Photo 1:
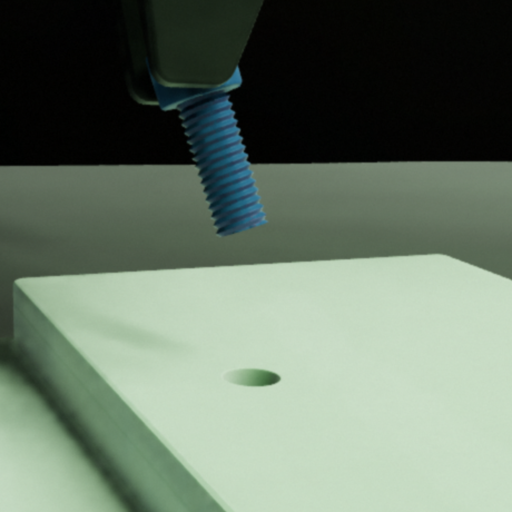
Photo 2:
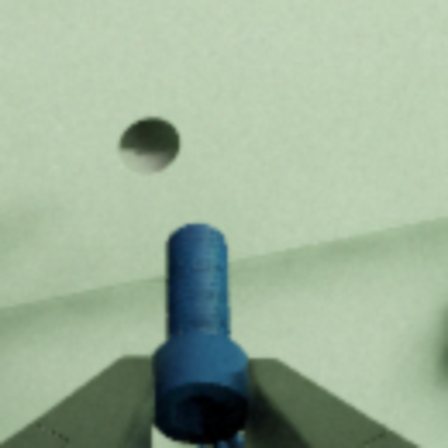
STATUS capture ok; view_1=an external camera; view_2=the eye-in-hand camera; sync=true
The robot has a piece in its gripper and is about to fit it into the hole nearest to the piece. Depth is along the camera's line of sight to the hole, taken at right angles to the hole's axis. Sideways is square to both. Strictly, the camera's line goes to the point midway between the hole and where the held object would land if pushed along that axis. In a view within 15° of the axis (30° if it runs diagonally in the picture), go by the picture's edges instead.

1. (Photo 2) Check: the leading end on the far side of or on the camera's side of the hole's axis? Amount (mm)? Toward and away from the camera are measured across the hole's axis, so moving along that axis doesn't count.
3 mm to the far side
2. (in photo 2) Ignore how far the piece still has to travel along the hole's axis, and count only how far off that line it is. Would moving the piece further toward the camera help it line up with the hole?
Yes
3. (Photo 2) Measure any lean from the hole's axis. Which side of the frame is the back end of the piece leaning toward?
Left
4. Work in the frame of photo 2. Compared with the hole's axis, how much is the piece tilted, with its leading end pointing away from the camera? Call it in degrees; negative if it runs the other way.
-9
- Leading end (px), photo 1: (242, 230)
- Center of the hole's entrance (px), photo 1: (251, 376)
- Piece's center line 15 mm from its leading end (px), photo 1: (213, 133)
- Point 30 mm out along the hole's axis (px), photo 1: (260, 186)
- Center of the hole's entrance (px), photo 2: (149, 147)
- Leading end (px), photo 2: (196, 244)
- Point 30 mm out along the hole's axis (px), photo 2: (206, 251)
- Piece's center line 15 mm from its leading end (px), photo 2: (199, 330)
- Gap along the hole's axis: 24 mm
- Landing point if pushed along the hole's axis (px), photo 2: (152, 163)
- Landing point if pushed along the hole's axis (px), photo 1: (235, 378)
